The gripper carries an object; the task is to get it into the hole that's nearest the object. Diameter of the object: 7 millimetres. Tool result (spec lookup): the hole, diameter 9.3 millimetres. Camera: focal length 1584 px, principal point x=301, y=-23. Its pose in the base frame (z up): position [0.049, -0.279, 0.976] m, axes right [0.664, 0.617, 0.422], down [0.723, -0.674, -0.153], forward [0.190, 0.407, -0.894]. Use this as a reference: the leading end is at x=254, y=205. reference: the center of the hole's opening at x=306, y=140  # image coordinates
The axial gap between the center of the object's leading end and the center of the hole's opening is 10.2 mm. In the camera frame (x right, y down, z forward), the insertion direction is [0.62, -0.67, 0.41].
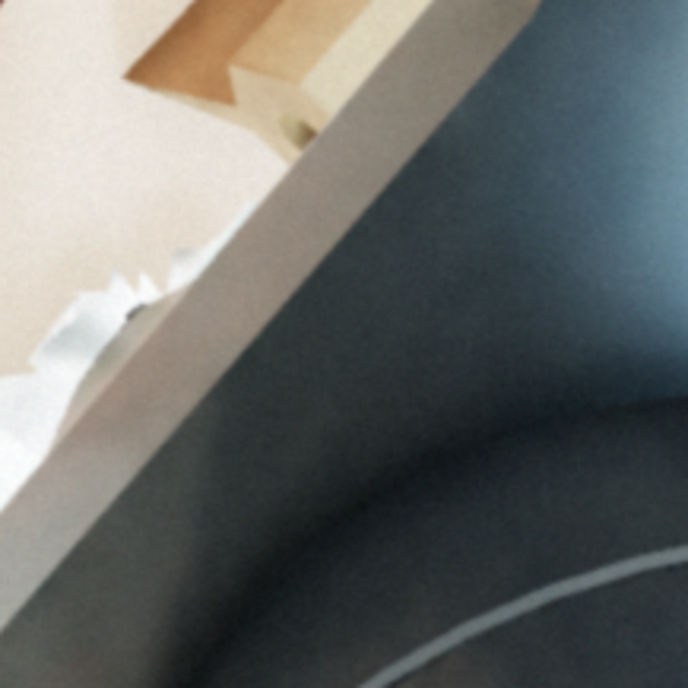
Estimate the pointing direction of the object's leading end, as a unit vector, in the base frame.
[-0.16, 0.98, -0.07]
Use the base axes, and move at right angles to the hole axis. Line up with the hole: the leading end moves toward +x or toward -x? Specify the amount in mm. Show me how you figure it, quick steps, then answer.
Move to the right ≈ -0.4 mm, along [0.96, 0.00, 0.28]
Move away from the viewer ≈ -1.7 mm, along [0.28, 0.00, -0.96]
x: -0.4 × 0.96 + -1.7 × 0.28 = -0.9 mm
Answer: -x, 0.9 mm
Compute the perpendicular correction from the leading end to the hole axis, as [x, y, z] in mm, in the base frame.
[-0.8, 0.0, 1.5]
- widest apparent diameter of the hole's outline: 75 px
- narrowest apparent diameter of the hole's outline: 25 px
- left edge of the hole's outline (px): x=277, y=115
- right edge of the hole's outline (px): x=335, y=165
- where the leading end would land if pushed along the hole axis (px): x=305, y=145
